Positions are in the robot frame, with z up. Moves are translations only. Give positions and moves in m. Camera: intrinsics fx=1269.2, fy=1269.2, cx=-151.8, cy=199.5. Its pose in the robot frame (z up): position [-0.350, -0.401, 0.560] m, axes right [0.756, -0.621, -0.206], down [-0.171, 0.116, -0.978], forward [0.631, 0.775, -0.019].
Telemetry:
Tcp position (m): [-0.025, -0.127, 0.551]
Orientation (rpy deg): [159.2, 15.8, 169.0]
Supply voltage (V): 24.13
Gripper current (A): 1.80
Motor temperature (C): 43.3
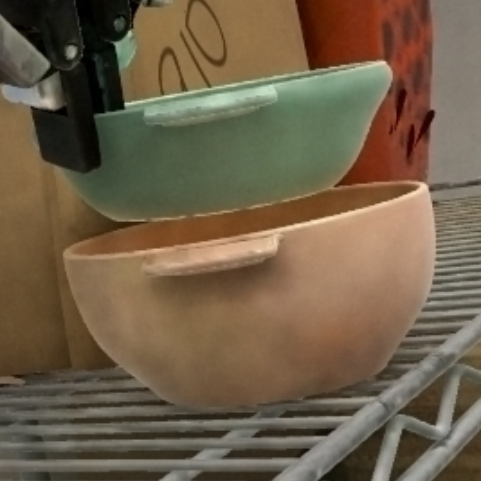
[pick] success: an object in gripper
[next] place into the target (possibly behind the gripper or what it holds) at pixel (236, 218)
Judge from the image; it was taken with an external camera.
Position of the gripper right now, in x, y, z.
[-0.025, -0.127, 0.551]
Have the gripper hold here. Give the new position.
[-0.025, -0.127, 0.551]
